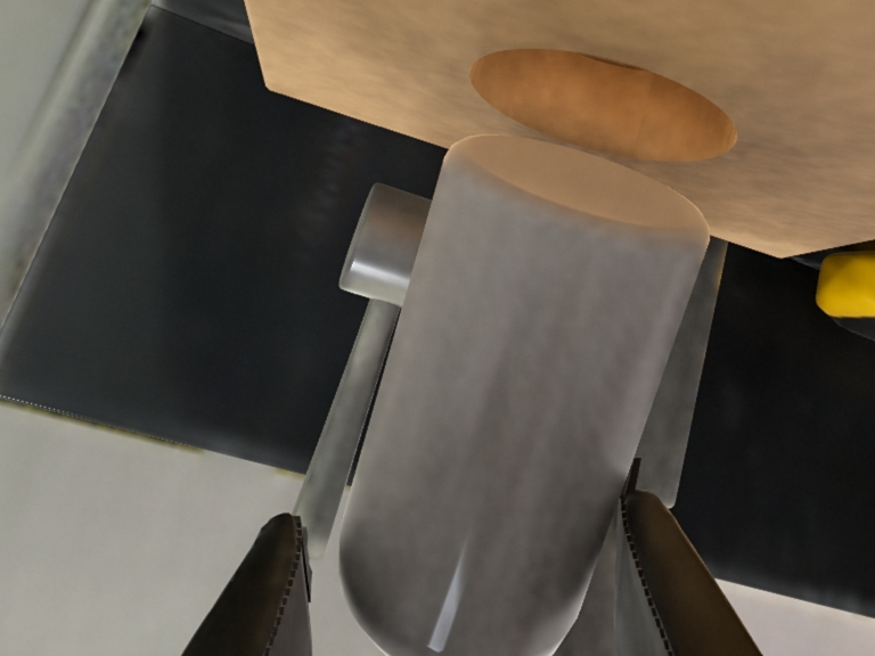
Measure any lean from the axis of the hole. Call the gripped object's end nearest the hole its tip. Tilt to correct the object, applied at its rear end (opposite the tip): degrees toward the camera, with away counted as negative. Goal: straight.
29°
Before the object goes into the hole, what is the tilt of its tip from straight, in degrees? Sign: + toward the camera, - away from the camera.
+29°
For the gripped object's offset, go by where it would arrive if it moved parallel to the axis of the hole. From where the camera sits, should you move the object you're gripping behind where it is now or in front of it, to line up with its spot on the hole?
Behind
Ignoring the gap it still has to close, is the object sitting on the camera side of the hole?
Yes
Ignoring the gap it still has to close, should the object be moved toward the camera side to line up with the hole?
No
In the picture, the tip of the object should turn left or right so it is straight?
left
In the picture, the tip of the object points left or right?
right
